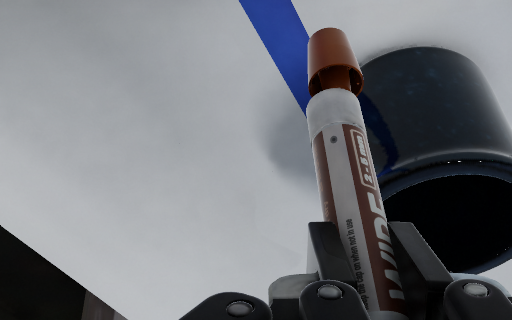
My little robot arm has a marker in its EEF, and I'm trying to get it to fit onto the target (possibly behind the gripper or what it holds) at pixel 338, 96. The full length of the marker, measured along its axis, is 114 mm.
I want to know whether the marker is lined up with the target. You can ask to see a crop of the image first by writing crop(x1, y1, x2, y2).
crop(290, 40, 410, 160)
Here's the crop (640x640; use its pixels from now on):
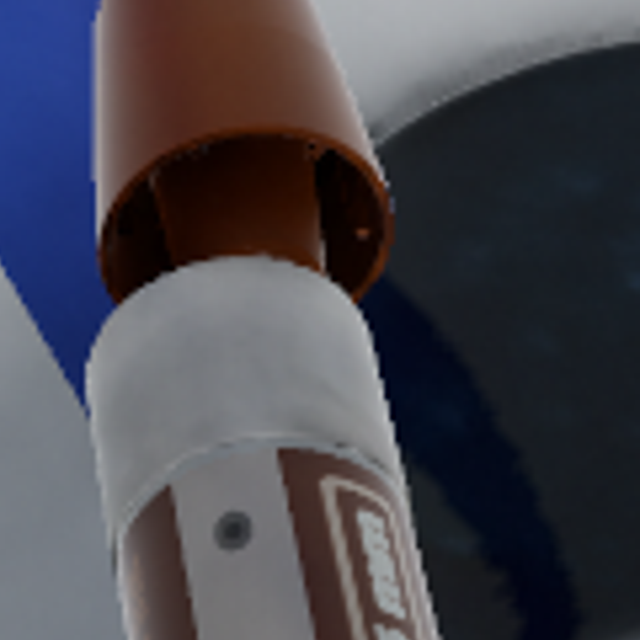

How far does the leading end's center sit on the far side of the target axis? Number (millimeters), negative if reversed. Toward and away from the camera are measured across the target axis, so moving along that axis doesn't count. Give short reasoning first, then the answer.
Leading end at (227,365), target at (257,303)
Gap along the axis ≈ 0.5 mm
Pushed straight on, it lands at (226,360)
Its miss has a component of 49.6 px to the far side
Scale that way ≈ 11.77 px/mm
Offset = 49.6 / 11.77 = 4.2 mm
So: 4.2

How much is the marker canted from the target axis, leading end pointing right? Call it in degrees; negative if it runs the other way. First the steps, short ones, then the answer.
Leading end at (227,365)
20 mm back along its center line: (271,591)
If it were straight, that would be at (269,597)
The difference has a component of 2.9 px right
At about 17.27 px/mm, that's 2.9 / 17.27 = 0.2 mm
Its rear end leans asin(0.2 / 20) = 1° that way, so its leading end points left
So: -1
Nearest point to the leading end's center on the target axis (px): (258,308)
